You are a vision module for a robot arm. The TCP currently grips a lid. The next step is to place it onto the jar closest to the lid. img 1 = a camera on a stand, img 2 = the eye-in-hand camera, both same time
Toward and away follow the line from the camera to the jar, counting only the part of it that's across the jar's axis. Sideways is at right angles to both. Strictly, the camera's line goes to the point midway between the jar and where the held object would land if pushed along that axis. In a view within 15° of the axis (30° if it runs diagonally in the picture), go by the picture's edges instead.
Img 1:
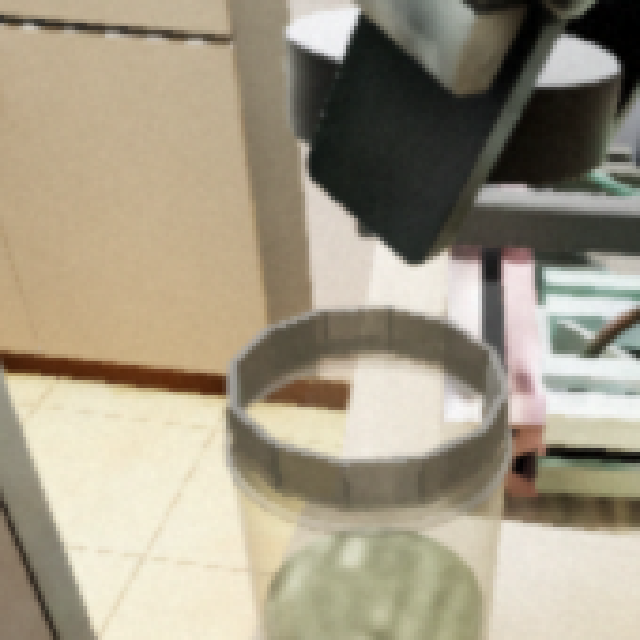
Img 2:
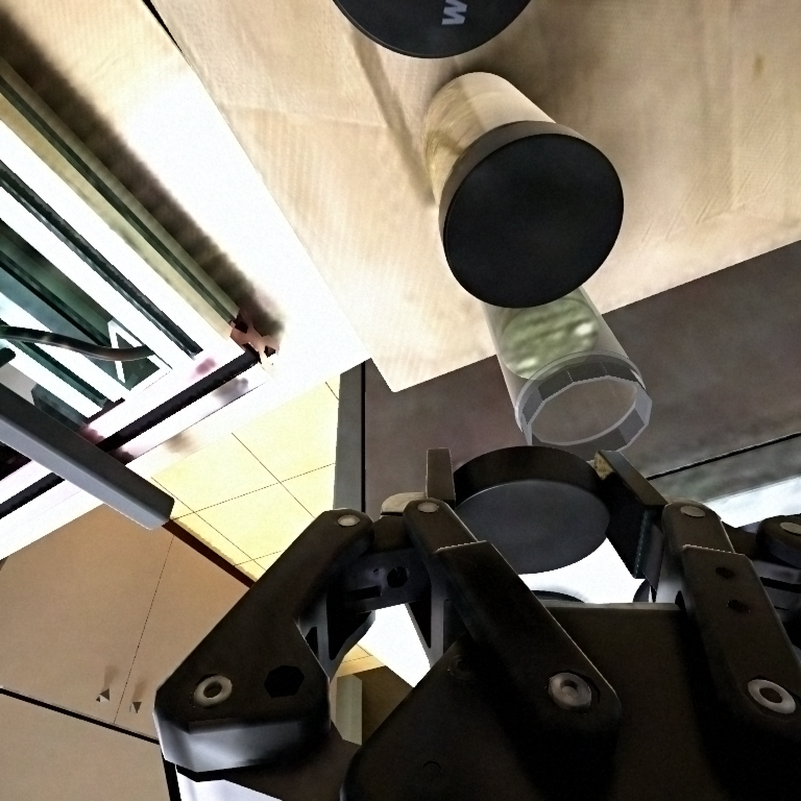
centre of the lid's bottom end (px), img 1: x=449, y=132
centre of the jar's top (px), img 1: x=370, y=376
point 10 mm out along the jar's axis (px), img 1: x=368, y=319
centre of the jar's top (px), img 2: x=588, y=424
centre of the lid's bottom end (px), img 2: x=519, y=498
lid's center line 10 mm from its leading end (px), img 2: x=524, y=525
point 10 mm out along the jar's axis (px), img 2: x=598, y=444
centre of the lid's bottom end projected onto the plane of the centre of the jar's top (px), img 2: x=502, y=438
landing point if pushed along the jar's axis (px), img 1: x=443, y=289
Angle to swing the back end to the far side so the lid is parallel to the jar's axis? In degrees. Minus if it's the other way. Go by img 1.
-5
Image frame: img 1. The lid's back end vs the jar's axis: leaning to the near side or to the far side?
far side
